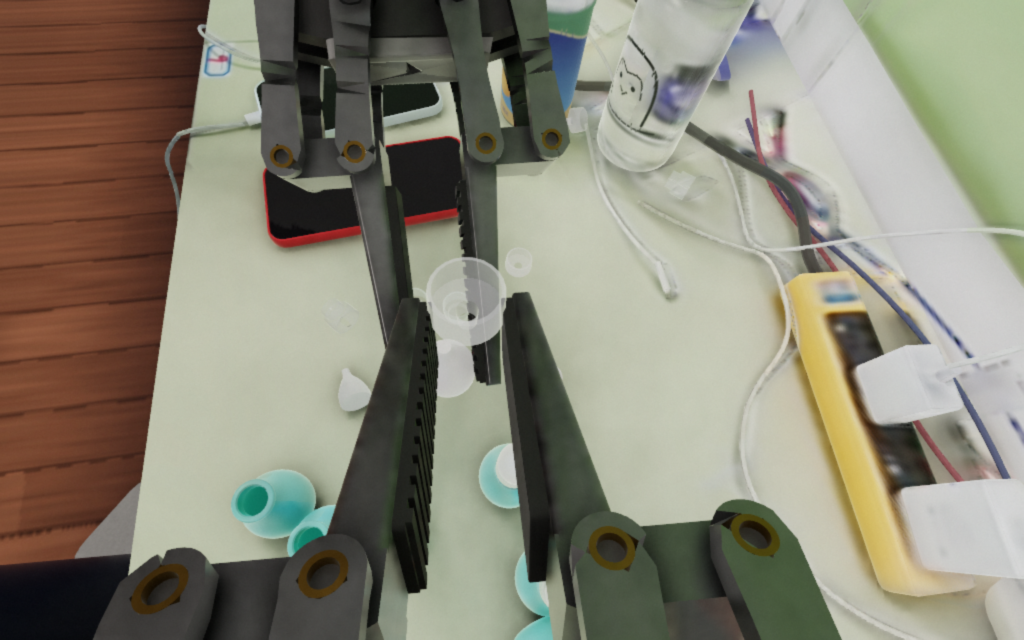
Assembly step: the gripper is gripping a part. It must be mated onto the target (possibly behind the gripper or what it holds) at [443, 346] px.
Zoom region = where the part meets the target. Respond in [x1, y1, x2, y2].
[410, 290, 510, 390]
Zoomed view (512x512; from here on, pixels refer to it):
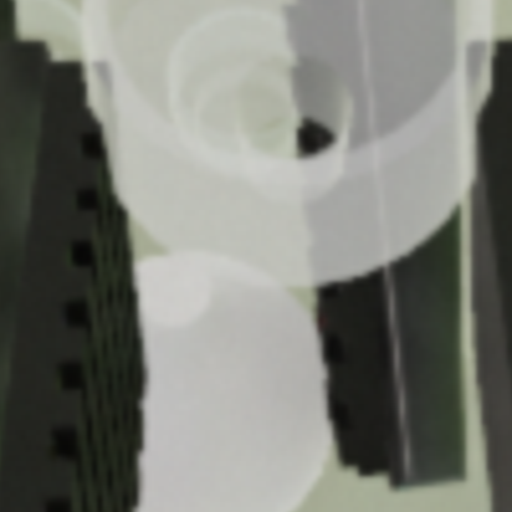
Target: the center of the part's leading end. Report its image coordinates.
(293, 159)
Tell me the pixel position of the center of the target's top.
(173, 290)
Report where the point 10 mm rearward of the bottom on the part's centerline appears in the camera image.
(291, 69)
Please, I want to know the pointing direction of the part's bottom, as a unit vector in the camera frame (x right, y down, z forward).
[-0.07, 0.45, 0.89]
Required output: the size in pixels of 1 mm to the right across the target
16.7
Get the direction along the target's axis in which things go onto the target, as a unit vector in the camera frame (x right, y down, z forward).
[-0.07, 0.39, 0.92]
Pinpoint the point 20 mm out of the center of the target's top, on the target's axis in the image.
(151, 163)
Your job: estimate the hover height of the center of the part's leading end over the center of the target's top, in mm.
20.9
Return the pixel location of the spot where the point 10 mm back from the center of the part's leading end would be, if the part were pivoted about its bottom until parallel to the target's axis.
(290, 81)
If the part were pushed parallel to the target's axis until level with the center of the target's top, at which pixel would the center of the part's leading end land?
(298, 293)
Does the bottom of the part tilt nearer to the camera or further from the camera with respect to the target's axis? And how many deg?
4 degrees nearer
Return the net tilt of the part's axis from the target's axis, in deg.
4
